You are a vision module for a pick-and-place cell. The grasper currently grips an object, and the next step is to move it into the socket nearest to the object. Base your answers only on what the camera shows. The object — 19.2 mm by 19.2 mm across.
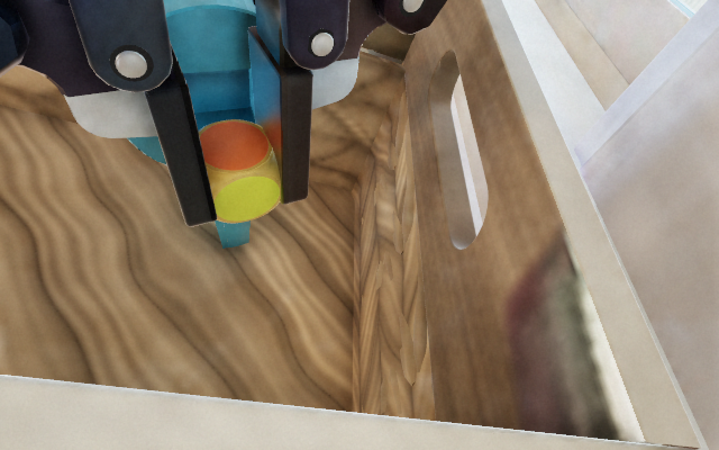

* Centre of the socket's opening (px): (221, 104)
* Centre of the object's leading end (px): (226, 146)
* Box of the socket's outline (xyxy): [174, 68, 259, 138]
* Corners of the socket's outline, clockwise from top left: (174, 74), (257, 68), (259, 129), (187, 138)
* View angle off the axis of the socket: 38 degrees
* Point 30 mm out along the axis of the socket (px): (245, 176)
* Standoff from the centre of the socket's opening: 19 mm
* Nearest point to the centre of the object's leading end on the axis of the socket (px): (235, 147)
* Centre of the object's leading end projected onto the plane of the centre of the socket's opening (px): (212, 103)

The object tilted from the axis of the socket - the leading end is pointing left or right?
Left

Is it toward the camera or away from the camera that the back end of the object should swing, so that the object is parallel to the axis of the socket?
Toward

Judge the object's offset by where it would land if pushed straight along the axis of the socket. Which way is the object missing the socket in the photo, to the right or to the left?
It's missing it to the left.

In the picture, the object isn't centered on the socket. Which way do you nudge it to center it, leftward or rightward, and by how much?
Rightward, 2 mm

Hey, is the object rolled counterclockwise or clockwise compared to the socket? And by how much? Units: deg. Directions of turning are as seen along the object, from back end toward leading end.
Counterclockwise, 1 degree

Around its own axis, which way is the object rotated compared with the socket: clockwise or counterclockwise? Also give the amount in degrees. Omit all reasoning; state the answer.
Counterclockwise, 1 degree

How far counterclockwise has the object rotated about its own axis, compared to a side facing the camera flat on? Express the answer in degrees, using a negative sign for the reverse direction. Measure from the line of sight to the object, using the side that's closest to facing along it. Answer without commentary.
-11

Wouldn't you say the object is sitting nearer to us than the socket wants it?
Yes

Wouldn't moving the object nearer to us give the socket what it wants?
No
